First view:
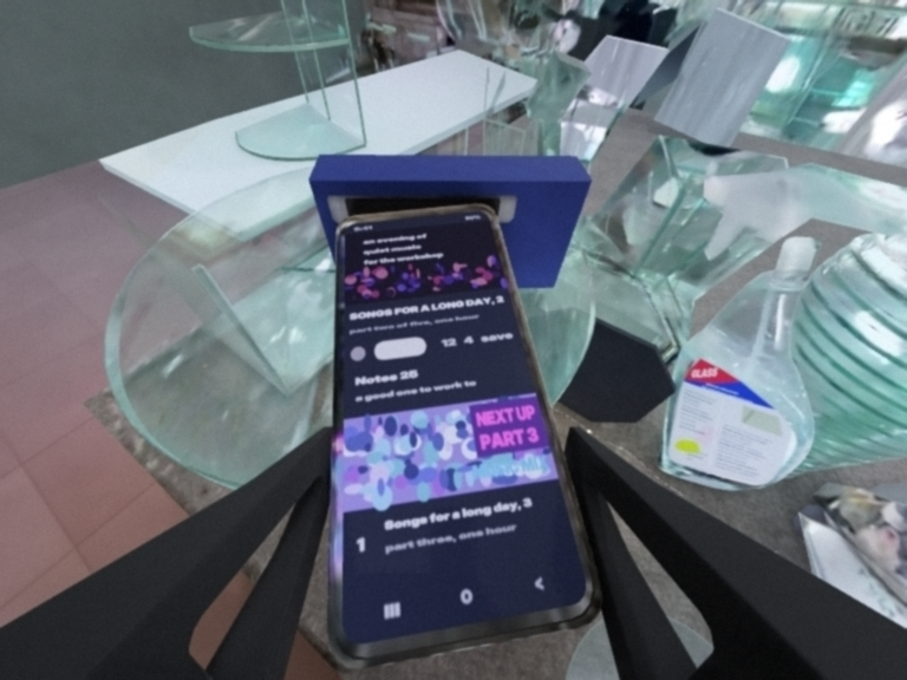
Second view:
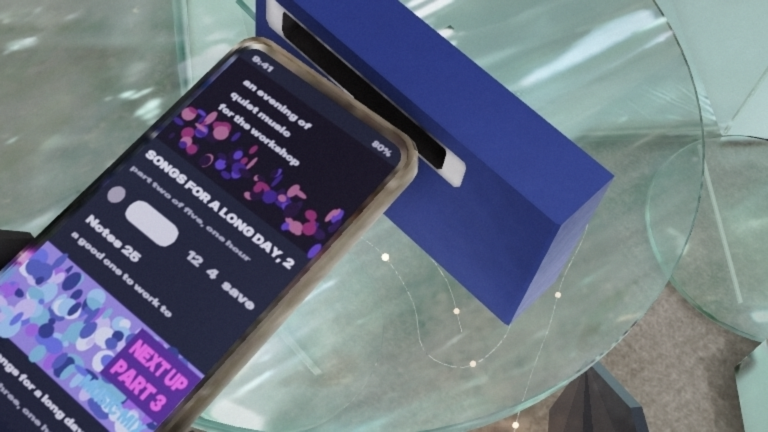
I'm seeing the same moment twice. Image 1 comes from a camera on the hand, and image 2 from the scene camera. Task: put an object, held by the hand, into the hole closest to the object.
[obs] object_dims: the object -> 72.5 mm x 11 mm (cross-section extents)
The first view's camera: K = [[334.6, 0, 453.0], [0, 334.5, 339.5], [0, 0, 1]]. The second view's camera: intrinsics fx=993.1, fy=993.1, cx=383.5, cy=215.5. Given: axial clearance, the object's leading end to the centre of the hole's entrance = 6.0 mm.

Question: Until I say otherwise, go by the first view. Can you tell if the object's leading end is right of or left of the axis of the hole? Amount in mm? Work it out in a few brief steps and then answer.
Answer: Leading end at [417, 217], hole at [424, 209]
Gap along the axis ≈ 6.0 mm
Pushed straight in, it lands at [417, 210]
Its miss has a component of 6.9 px left
Scale that way ≈ 2.08 px/mm
Offset = 6.9 / 2.08 = 3.3 mm
Answer: left, 3.3 mm
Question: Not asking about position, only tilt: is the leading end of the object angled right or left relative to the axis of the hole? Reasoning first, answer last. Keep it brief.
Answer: Leading end at [417, 217]
50 mm back along its center line: [428, 305]
If it were straight, that would be at [415, 290]
The difference has a component of 12.9 px right
At about 2.57 px/mm, that's 12.9 / 2.57 = 5.0 mm
Its back end leans asin(5.0 / 50) = 6° that way, so its leading end points left
Answer: left
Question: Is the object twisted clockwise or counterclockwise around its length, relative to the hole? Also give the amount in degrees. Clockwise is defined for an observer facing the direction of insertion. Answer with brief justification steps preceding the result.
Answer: Across its leading end, its midline runs from [347, 224] to [485, 211]
Matched to the hole, that would run from [346, 222] to [484, 213]
So it's rolled about 2° counterclockwise
Answer: counterclockwise, 2°
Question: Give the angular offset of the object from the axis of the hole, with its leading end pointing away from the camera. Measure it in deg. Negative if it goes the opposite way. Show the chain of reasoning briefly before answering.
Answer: If it were straight, the object would be seen about 31° from end-on
It's seen about 42° from end-on
Its back end leans 42 - 31 = 11° away from the camera, so its leading end points toward the camera
Answer: -11
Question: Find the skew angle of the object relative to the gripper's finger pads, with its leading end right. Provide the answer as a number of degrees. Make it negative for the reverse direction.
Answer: -8
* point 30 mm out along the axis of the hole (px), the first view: [424, 247]
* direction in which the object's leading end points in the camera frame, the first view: [-0.14, -0.88, 0.45]
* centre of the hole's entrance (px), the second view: [360, 89]
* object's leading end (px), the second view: [339, 94]
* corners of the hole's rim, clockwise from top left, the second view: [282, 9], [447, 151], [440, 172], [281, 34]
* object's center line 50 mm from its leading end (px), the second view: [230, 205]
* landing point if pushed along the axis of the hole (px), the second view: [352, 84]
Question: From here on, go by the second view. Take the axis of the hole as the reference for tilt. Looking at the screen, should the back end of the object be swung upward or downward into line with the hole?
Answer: upward
